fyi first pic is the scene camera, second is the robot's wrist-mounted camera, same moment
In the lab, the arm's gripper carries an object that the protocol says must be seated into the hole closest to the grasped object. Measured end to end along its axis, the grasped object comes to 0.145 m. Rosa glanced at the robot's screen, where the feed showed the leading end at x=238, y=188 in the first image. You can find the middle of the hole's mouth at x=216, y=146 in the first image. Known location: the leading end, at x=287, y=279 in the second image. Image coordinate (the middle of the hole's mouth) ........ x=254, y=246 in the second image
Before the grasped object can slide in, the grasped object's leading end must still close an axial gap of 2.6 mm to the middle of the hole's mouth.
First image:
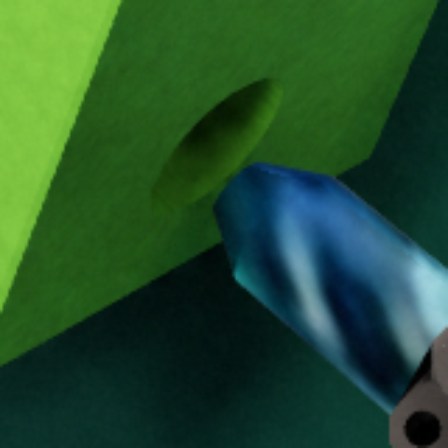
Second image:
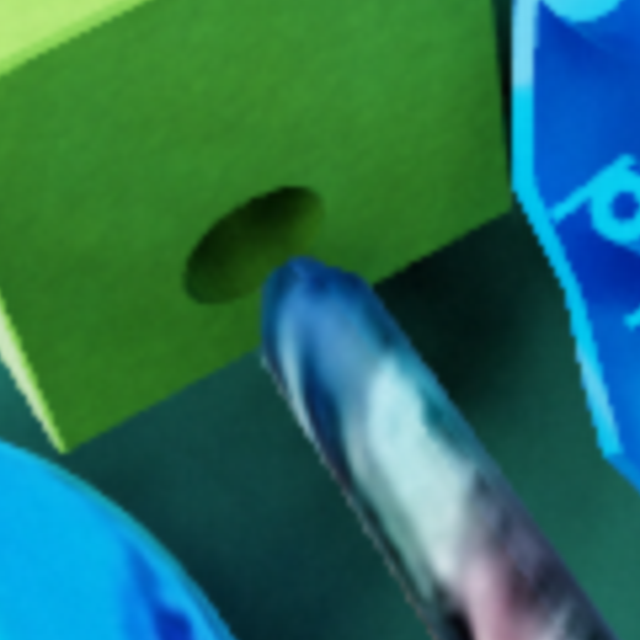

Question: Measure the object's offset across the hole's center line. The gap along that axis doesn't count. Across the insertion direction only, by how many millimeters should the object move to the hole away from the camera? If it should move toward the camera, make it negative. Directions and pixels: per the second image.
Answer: -4 mm

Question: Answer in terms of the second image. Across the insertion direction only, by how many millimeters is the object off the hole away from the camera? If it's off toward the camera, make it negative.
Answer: +4 mm

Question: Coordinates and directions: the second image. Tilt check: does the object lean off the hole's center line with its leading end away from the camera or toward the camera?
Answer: Away

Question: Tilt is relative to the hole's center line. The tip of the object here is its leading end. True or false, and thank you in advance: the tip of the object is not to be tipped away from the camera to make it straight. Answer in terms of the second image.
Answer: True
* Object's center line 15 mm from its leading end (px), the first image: x=361, y=293
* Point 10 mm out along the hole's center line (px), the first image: x=298, y=222
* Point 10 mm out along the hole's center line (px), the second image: x=306, y=322
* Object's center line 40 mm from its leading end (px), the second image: x=493, y=590
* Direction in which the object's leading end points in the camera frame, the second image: [-0.47, -0.68, 0.56]
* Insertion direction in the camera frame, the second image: [-0.52, -0.72, 0.47]
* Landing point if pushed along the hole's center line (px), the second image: x=273, y=259
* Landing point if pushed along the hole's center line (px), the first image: x=216, y=168
